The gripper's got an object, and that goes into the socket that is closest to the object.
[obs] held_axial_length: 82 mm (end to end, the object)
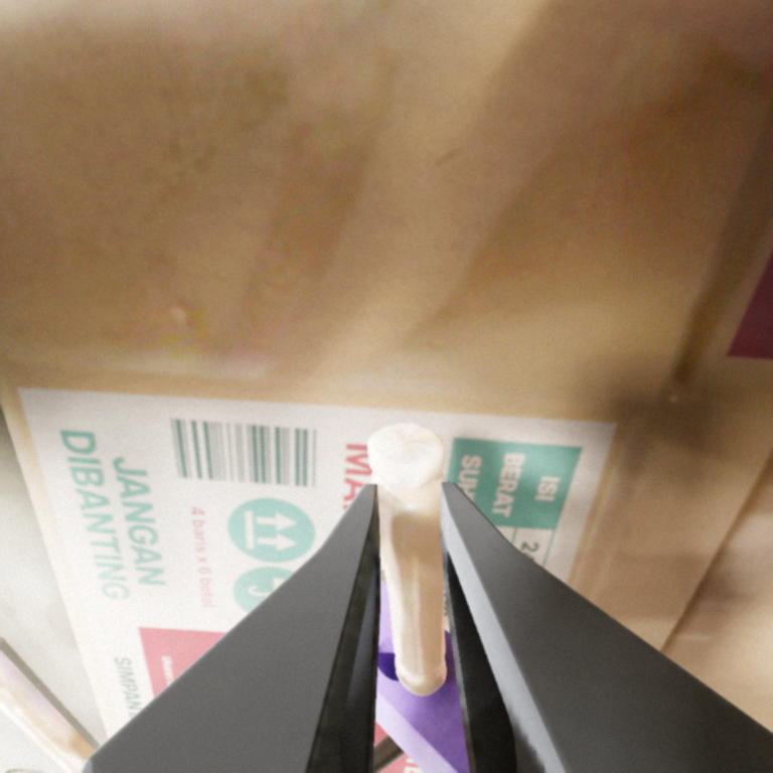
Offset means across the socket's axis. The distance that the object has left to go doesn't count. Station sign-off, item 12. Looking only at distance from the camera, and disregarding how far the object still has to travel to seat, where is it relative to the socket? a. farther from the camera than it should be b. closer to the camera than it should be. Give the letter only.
b
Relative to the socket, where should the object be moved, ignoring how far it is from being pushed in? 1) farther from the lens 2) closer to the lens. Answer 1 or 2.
1
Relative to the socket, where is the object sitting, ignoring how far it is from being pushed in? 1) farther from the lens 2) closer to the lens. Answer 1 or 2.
2
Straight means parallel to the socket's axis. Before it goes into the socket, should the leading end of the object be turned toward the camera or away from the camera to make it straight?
toward
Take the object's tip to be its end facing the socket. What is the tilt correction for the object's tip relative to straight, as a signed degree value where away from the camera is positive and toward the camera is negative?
-2°
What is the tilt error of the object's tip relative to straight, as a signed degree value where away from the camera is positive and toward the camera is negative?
+2°
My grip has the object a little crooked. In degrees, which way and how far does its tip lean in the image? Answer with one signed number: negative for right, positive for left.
8°
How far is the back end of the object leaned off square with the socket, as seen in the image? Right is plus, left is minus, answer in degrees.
8°
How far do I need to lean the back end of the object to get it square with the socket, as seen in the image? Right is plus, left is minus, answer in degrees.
-8°
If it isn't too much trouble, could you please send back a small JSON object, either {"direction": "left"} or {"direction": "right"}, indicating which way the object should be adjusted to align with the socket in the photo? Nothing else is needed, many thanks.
{"direction": "left"}
